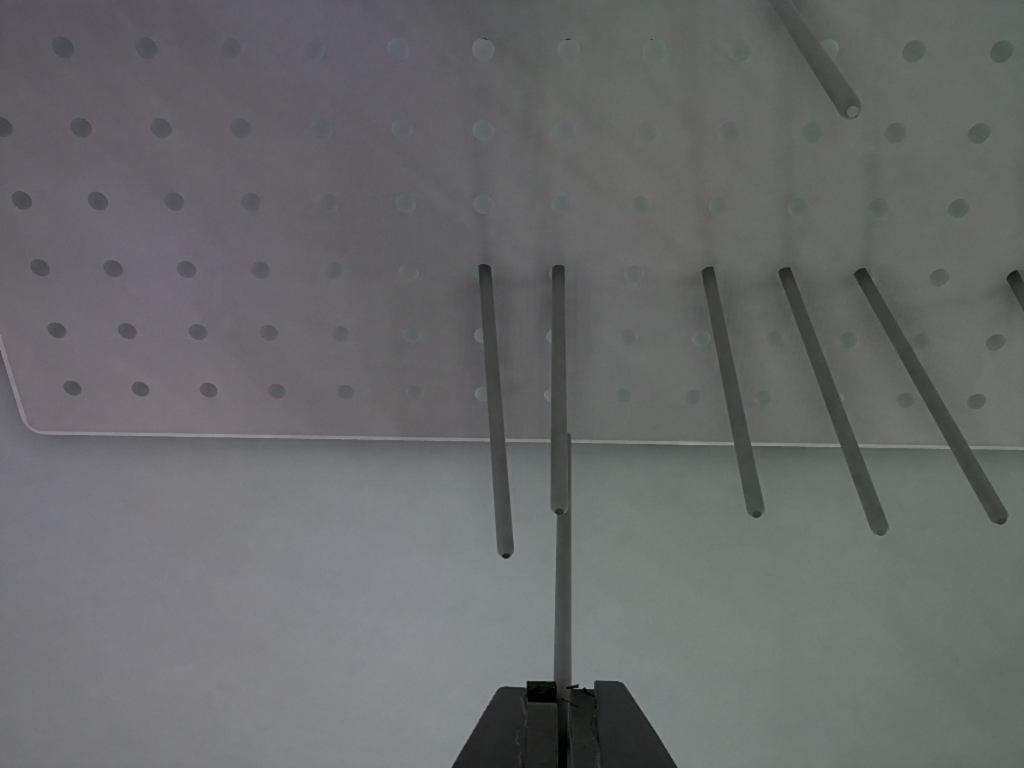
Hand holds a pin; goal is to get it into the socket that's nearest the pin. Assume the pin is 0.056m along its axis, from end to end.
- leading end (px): [564, 435]
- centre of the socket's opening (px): [553, 394]
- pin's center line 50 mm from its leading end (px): [562, 723]
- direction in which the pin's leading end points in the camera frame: [0.05, -0.47, 0.88]
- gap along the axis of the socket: 12.6 mm
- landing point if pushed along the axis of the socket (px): [564, 381]

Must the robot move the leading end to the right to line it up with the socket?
no

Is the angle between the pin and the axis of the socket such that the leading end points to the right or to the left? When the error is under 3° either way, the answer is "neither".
neither

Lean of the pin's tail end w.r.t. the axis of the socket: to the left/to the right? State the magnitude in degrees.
left, 1°

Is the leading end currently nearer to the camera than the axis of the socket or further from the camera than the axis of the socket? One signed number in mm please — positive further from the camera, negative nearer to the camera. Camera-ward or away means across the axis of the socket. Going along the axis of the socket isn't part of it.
-2.3

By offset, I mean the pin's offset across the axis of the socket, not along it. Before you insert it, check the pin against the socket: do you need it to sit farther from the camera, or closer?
Farther

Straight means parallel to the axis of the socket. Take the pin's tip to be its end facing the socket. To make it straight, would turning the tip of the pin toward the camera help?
Yes
